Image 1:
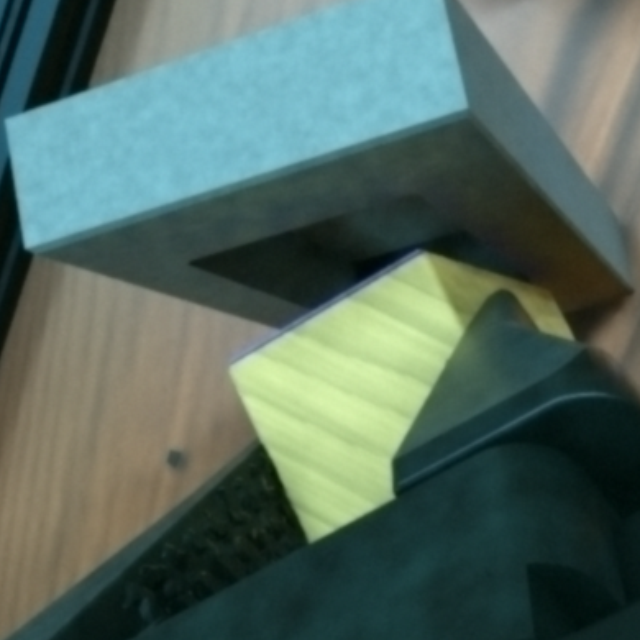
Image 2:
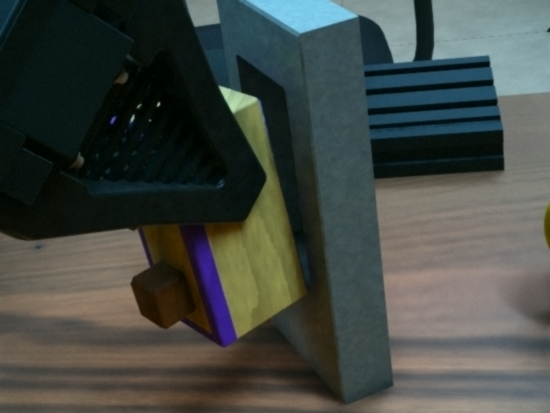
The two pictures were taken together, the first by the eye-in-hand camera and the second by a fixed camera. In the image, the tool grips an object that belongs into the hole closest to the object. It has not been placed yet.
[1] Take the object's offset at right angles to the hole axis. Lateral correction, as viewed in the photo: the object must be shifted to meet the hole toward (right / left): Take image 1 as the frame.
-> Left
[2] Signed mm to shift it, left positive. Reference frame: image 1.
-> 1.9 mm
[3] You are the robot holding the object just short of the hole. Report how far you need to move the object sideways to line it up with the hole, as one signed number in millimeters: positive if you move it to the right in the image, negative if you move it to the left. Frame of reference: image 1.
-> -1.9 mm
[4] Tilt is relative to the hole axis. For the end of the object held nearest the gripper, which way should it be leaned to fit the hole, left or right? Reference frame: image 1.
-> left
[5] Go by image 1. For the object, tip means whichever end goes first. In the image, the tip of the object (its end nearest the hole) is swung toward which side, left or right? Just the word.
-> left
